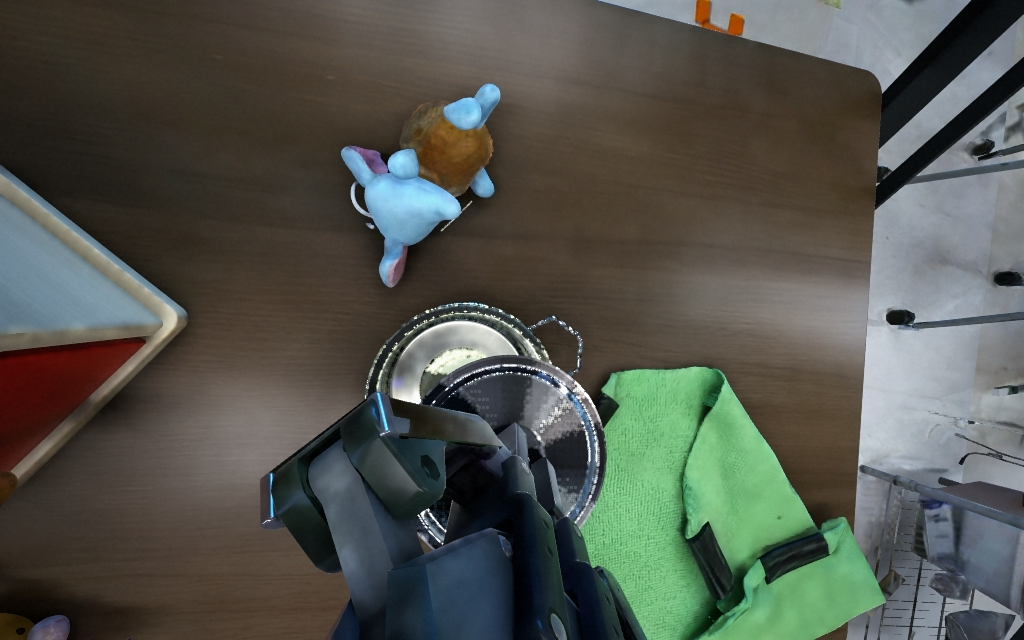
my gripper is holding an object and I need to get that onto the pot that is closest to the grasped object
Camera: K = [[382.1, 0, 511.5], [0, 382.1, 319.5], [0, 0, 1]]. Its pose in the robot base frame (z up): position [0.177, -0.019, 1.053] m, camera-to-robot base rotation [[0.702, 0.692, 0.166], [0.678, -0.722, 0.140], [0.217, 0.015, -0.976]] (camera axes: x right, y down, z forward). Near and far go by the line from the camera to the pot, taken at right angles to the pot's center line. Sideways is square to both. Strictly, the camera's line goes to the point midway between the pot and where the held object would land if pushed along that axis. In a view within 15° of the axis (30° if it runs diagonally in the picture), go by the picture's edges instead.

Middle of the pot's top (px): (466, 398)
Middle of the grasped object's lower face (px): (507, 460)
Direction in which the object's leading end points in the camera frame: [-0.21, 0.04, 0.98]
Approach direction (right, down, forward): [-0.22, -0.01, 0.98]
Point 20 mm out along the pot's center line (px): (470, 408)
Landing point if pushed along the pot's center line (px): (497, 442)
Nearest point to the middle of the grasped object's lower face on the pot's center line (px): (471, 410)

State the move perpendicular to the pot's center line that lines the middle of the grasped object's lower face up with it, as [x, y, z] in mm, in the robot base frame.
[-28.7, 5.8, 0.0]

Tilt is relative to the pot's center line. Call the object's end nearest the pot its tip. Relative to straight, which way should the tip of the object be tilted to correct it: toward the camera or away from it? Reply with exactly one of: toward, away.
toward

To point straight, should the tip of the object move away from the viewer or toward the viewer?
toward

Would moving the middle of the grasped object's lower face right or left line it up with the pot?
Left

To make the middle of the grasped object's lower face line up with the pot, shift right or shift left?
Left

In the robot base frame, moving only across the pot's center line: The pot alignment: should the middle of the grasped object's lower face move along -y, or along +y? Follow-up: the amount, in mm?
+y, 5.8 mm

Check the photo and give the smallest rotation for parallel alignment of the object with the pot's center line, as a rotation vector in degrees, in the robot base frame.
[2, 2, 0]

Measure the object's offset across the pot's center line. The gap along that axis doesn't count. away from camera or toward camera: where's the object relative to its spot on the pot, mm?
away from camera, 29.0 mm

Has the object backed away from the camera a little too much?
Yes
